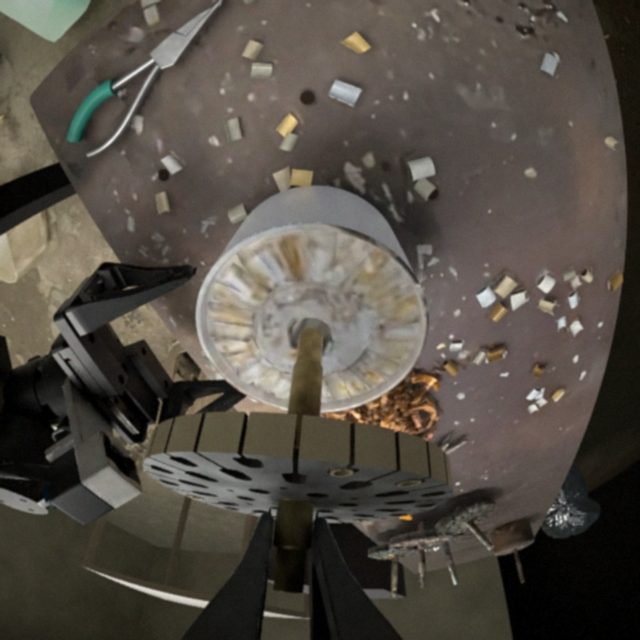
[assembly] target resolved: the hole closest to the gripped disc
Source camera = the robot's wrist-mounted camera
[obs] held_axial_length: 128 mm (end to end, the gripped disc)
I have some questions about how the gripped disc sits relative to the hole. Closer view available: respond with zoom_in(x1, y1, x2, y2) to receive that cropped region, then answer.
zoom_in(230, 270, 380, 420)
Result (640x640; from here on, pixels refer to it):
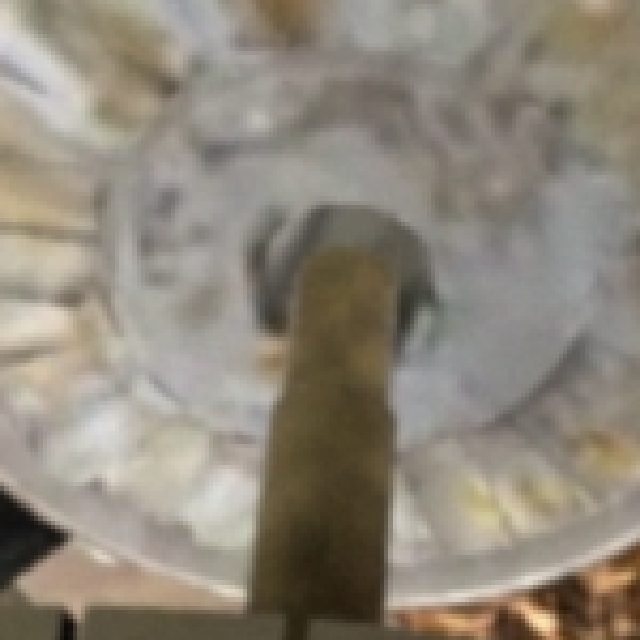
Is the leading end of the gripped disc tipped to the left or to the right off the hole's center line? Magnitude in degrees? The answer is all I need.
right, 2°
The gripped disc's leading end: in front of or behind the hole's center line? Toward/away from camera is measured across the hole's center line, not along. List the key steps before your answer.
Leading end at [346, 278], hole at [346, 284]
Gap along the axis ≈ 2.1 mm
Pushed straight in, it lands at [347, 268]
Its miss has a component of 16.0 px toward the viewer
Scale that way ≈ 6.04 px/mm
Offset = 16.0 / 6.04 = 2.6 mm
So: in front
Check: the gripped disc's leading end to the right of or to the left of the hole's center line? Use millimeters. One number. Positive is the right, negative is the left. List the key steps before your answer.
Leading end at [346, 278], hole at [346, 284]
Gap along the axis ≈ 2.1 mm
Pushed straight in, it lands at [347, 268]
Its miss has a component of 0.1 px to the right
Scale that way ≈ 7.66 px/mm
Offset = 0.1 / 7.66 = 0.0 mm
So: 0.0
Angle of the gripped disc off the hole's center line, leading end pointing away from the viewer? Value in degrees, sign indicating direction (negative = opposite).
-13
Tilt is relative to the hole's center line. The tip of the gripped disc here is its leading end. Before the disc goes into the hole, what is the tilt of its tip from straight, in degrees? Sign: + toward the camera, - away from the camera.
+13°
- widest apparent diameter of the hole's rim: 191 px
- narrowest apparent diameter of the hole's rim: 150 px
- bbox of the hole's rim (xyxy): [251, 206, 442, 357]
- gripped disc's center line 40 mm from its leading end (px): [320, 553]
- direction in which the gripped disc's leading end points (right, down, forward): [0.06, -0.74, 0.67]
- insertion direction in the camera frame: [0.02, -0.58, 0.82]
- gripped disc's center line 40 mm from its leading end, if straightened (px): [333, 508]
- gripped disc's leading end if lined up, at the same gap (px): [345, 294]
